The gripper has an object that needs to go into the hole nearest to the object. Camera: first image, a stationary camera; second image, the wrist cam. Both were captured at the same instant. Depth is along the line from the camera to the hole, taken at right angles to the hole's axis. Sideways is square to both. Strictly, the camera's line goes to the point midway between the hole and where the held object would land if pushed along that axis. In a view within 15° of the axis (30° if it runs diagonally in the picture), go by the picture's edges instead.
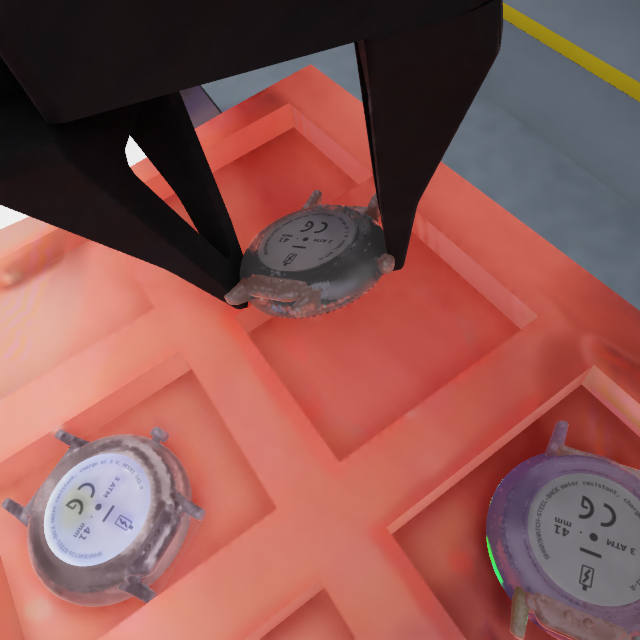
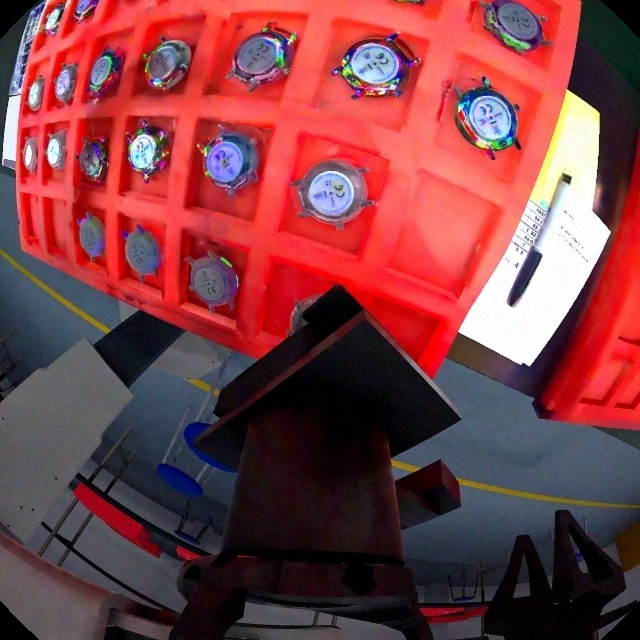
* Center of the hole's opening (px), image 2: [297, 313]
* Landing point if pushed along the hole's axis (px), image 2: [324, 313]
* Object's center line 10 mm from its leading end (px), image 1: [306, 241]
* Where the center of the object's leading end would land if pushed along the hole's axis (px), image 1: [320, 290]

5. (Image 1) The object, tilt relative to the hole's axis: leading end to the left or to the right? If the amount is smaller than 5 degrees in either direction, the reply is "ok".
Right

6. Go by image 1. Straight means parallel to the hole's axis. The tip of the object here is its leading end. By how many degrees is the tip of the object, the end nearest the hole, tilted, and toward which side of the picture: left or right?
7° to the right
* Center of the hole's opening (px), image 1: [379, 316]
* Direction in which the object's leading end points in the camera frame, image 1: [0.26, 0.71, 0.66]
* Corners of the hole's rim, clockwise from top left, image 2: [271, 259], [348, 285], [321, 361], [256, 337]
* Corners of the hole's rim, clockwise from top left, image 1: [231, 316], [409, 205], [540, 316], [339, 463]

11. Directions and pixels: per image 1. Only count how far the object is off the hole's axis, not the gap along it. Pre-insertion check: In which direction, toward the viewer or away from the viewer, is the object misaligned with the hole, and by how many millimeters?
Away from the viewer, 12 mm

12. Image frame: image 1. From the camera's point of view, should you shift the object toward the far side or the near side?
The near side
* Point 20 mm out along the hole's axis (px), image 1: [377, 274]
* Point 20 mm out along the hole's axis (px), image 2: [289, 327]
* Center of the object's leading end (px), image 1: [316, 269]
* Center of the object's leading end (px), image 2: [321, 320]

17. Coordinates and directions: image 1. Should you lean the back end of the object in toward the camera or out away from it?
toward

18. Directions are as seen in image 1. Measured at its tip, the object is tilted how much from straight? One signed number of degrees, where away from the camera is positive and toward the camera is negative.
-15°

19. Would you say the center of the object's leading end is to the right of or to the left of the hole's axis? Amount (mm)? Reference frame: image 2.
Right, 17 mm

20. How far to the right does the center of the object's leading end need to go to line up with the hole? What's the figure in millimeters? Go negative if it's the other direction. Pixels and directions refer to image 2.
-17
